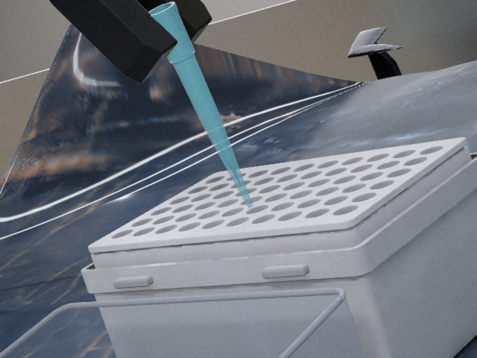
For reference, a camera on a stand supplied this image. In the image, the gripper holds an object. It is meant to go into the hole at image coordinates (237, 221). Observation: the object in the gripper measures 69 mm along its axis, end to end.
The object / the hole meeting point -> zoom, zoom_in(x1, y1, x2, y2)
zoom_in(180, 120, 310, 250)
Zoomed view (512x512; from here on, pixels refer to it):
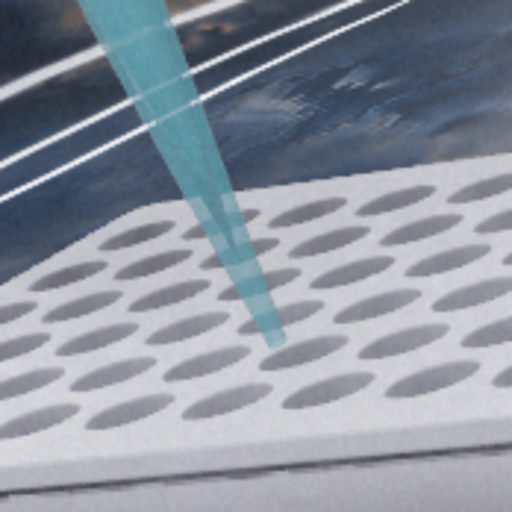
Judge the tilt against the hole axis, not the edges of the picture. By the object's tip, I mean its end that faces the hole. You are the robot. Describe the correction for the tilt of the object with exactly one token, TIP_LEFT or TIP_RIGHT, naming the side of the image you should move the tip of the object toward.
TIP_LEFT
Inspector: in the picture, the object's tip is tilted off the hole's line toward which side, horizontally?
Right
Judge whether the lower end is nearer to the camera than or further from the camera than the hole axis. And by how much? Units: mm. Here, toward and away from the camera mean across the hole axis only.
1.1 mm nearer
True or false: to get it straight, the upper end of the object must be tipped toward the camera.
False
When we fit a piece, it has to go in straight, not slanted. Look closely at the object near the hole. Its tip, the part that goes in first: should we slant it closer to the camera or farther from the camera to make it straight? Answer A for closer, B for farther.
A
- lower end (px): (278, 343)
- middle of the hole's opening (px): (226, 400)
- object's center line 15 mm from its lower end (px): (204, 182)
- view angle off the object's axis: 68°
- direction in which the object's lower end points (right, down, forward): [0.39, 0.85, 0.35]
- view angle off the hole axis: 77°
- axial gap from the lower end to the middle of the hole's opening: 3.4 mm
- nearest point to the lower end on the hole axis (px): (214, 361)
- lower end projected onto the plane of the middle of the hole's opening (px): (290, 383)
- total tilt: 11°
